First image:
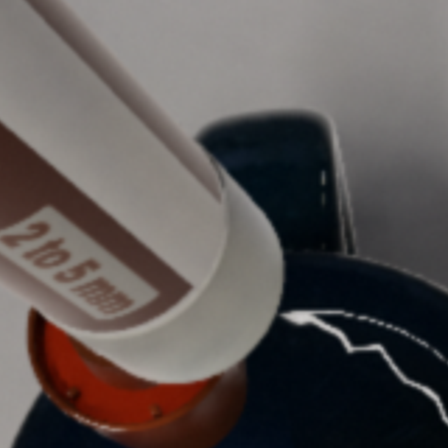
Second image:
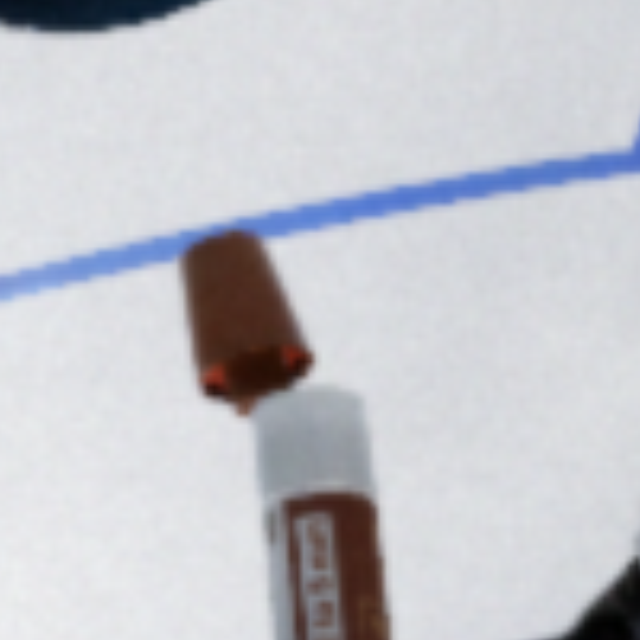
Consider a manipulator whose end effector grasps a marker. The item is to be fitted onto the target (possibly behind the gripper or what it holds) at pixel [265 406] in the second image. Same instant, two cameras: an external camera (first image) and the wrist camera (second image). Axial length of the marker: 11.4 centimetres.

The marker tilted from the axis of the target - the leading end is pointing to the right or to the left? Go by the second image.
Right
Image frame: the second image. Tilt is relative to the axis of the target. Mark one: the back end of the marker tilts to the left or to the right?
left
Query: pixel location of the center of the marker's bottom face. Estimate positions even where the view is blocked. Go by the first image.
(184, 281)
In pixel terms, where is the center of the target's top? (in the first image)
(118, 309)
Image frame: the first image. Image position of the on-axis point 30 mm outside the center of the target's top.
(30, 187)
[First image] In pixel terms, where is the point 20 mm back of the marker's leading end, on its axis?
(97, 208)
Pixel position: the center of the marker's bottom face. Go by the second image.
(308, 408)
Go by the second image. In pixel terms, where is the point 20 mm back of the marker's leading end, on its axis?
(321, 531)
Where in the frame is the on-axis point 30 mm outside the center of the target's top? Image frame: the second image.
(314, 588)
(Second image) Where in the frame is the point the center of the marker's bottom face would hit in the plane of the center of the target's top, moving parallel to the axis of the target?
(304, 395)
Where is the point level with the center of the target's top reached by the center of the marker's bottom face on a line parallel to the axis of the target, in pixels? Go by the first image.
(188, 289)
